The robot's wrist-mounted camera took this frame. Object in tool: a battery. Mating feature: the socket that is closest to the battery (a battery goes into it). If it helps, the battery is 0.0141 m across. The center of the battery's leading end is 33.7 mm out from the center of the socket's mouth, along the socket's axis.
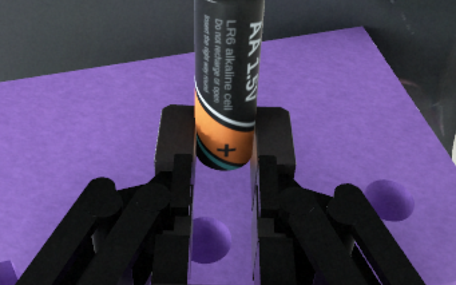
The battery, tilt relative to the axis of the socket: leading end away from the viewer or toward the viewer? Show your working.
If it were straight, the battery would be seen about 39° from end-on
It's seen about 44° from end-on
Its tail end leans 44 - 39 = 5° away from the viewer, so its leading end points toward the viewer
Answer: Toward

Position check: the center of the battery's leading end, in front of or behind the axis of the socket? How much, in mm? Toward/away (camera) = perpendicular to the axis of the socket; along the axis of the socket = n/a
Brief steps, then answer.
Leading end at (223, 155), socket at (204, 239)
Gap along the axis ≈ 33.7 mm
Pushed straight in, it lands at (219, 231)
Its miss has a component of 9.3 px away from the viewer
Scale that way ≈ 3.1 px/mm
Offset = 9.3 / 3.1 = 3.0 mm
Answer: Behind, 3.0 mm
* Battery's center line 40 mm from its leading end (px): (228, 17)
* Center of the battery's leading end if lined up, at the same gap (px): (206, 164)
